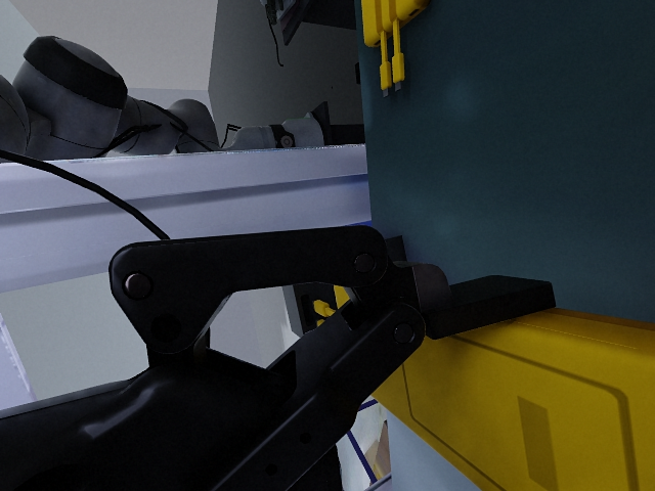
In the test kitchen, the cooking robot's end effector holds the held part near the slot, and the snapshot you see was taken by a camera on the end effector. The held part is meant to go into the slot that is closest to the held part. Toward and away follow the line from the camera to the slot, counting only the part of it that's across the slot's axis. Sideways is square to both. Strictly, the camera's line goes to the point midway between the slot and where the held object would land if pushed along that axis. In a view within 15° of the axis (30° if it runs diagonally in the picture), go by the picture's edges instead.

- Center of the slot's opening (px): (307, 310)
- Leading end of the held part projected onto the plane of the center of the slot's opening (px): (310, 311)
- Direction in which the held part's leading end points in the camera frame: [-0.42, 0.03, 0.91]
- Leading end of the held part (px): (315, 313)
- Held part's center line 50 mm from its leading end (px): (344, 329)
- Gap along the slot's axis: 0.0122 m

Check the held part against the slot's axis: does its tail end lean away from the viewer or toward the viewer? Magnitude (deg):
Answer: Away, 1°

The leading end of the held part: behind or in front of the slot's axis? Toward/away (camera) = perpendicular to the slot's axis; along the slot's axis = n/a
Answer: Behind

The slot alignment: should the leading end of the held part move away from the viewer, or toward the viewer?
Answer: Toward

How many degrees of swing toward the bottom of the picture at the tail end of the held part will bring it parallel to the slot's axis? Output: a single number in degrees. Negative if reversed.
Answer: -1

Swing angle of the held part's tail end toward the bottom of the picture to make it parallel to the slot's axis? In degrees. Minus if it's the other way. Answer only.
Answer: -1
